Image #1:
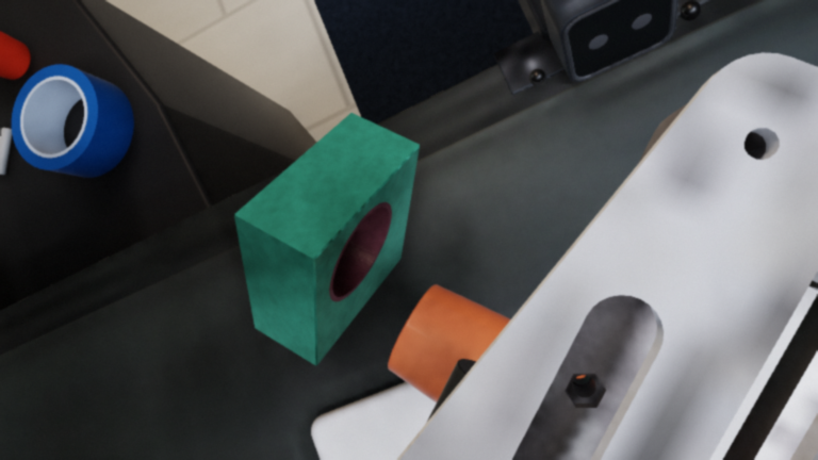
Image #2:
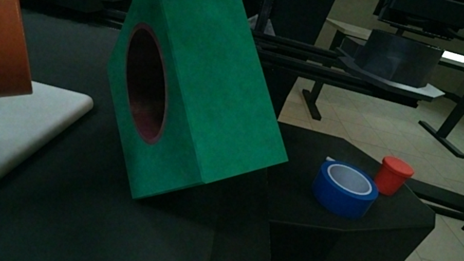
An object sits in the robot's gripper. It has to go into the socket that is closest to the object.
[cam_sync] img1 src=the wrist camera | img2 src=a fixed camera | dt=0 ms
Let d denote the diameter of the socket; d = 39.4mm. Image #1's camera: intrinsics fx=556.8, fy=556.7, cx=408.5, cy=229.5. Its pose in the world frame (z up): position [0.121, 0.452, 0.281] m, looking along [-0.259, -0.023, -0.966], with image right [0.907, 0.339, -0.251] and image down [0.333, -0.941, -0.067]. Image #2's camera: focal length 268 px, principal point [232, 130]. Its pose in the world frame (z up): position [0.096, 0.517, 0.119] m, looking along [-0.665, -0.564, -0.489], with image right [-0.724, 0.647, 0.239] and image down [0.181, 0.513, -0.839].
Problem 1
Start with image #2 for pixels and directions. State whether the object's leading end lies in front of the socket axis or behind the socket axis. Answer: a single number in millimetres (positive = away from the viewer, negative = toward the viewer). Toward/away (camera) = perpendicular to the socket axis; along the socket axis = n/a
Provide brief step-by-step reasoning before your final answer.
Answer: Image #2: leading end at [24, 37], socket at [143, 85]
Image #1: leading end at [412, 326], socket at [362, 252]
Let g be the gap along the axis, d the offset away from image #2's camera, and s the offset downward in image #2
s ≈ -14.5 mm
In image #2 it looks 33.2 mm out along the axis: 0.95 g + 0.33 d + 0.02 s = 33.2
In image #1 it looks 14.6 mm across the axis (down is positive): 0.88 d - 0.48 s = 14.6
Solving: g = 32.2 mm, d = 8.7 mm
Answer: 8.7
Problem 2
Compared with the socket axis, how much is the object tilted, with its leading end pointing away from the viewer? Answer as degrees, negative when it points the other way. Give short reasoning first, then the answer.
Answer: If it were straight, the object would be seen about 89° from end-on
It's seen about 90° from end-on
Its back end leans 90 - 89 = 1° away from the viewer, so its leading end points toward the viewer
Answer: -1
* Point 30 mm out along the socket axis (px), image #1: [429, 288]
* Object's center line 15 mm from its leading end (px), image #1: [449, 347]
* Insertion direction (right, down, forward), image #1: [-0.86, -0.44, 0.25]
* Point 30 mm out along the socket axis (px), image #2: [43, 87]
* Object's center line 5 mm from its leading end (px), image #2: [3, 36]
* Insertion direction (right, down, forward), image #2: [0.80, -0.12, 0.59]
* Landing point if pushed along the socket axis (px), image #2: [133, 45]
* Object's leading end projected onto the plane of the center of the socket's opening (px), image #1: [337, 283]
